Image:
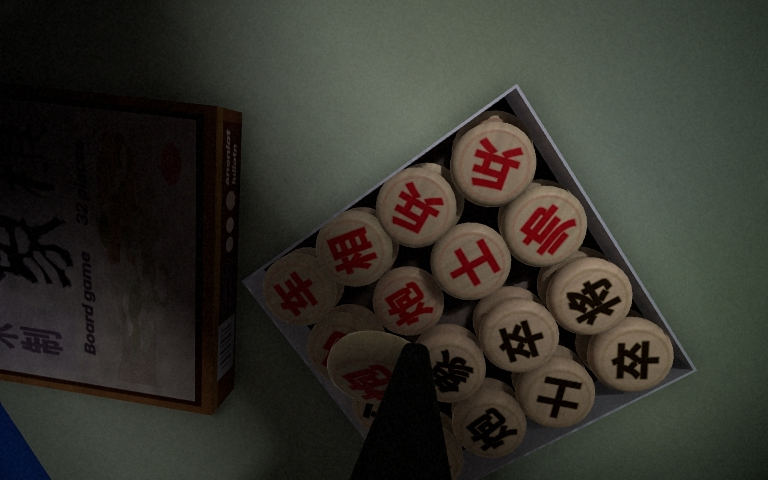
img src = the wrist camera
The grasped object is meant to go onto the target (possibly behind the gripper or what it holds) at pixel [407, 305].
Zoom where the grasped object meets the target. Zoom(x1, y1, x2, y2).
zoom(260, 220, 460, 420)
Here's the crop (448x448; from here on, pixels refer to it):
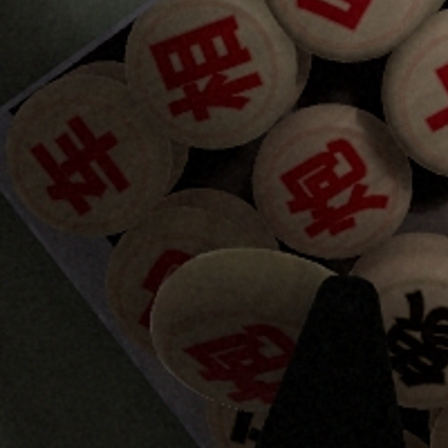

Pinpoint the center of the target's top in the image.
(330, 191)

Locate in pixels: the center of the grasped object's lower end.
(270, 306)

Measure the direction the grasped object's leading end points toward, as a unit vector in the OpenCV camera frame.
[0.17, -0.63, 0.76]

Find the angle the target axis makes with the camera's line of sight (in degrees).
22

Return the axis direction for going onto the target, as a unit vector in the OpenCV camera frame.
[0.10, -0.21, 0.97]

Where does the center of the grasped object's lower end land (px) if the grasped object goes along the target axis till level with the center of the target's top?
(295, 186)

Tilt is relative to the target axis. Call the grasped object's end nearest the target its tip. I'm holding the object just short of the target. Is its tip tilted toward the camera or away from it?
Toward the camera.

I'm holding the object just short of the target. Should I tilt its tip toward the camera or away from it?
Away from the camera.

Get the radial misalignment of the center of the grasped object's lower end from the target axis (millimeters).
5.9
